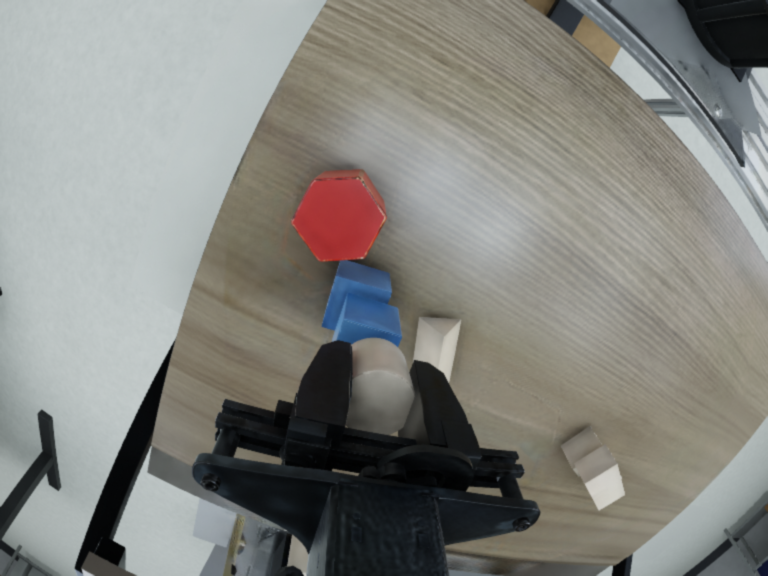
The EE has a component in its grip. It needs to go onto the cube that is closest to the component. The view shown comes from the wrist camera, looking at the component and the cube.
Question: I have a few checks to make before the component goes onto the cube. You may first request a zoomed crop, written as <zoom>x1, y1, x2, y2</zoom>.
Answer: <zoom>290, 280, 440, 430</zoom>
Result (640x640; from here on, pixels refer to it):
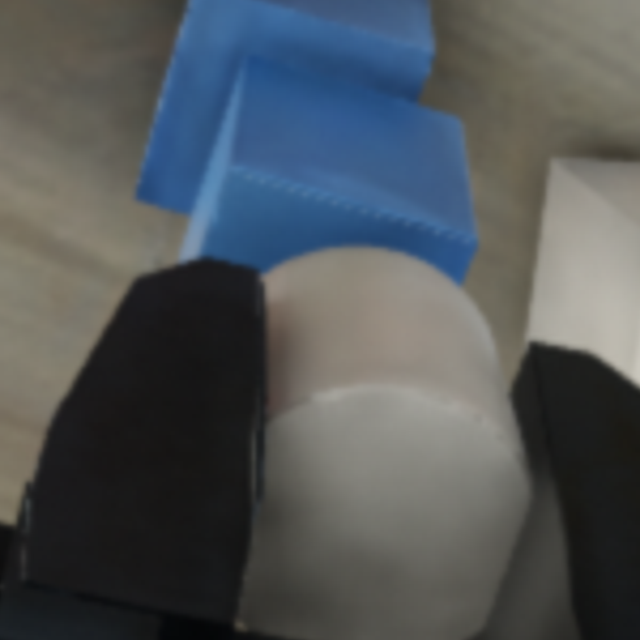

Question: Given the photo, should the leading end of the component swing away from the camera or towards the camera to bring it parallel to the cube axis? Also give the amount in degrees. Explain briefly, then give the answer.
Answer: Leading end at (352, 375)
30 mm back along its center line: (370, 533)
If it were straight, that would be at (353, 568)
The difference has a component of 33.4 px towards the camera
At about 8.84 px/mm, that's 33.4 / 8.84 = 3.8 mm
Its tail end leans asin(3.8 / 30) = 7° that way, so its leading end points away from the camera
Answer: Towards, 7 deg

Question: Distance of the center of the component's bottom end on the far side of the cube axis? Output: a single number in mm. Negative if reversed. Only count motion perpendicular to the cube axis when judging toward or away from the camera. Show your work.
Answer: Leading end at (352, 375), cube at (313, 316)
Gap along the axis ≈ 8.2 mm
Pushed straight on, it lands at (352, 331)
Its miss has a component of 14.6 px away from the camera
Scale that way ≈ 8.02 px/mm
Offset = 14.6 / 8.02 = 1.8 mm
Answer: 1.8

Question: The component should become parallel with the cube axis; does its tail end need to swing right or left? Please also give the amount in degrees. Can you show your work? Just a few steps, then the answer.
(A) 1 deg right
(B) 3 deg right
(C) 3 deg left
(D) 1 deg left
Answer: Leading end at (352, 375)
30 mm back along its center line: (370, 533)
If it were straight, that would be at (353, 568)
The difference has a component of 15.9 px right
At about 11.75 px/mm, that's 15.9 / 11.75 = 1.4 mm
Its tail end leans asin(1.4 / 30) = 3° that way, so its leading end points left
Answer: C
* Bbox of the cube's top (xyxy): [152, 163, 484, 453]
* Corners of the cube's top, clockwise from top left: (227, 163), (484, 239), (392, 453), (152, 387)
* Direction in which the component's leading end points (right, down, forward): [-0.08, -0.26, 0.96]
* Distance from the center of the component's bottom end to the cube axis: 4.5 mm
